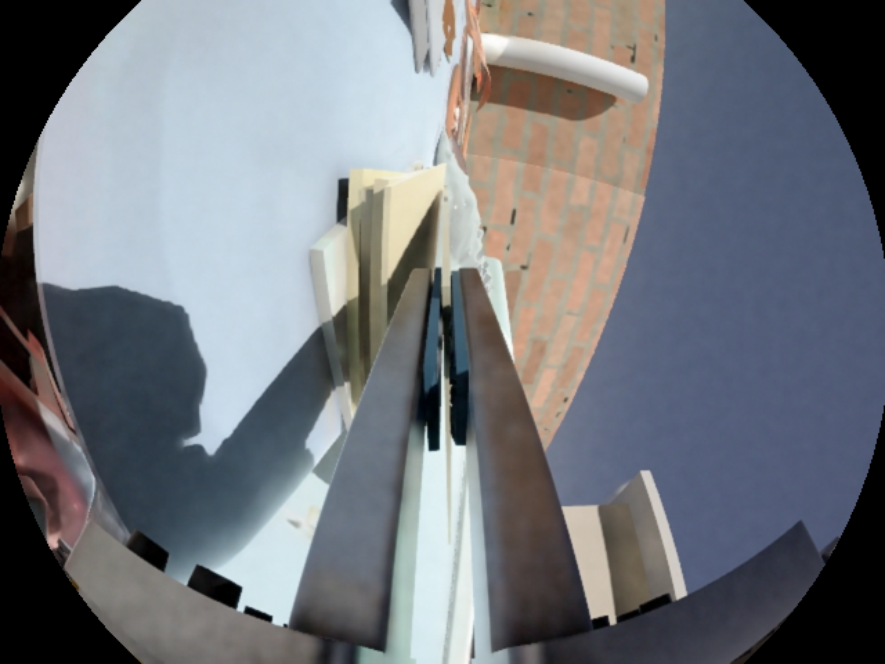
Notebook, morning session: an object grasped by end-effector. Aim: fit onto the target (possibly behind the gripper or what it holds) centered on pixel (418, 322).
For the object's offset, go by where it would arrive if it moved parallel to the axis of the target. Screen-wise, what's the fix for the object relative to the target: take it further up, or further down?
Take it further up on the screen.

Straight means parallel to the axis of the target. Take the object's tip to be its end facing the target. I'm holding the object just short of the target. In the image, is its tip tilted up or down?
Down

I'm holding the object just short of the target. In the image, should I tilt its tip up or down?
Up

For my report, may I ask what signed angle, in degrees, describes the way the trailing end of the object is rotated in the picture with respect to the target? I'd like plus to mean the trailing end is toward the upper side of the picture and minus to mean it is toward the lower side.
+9°
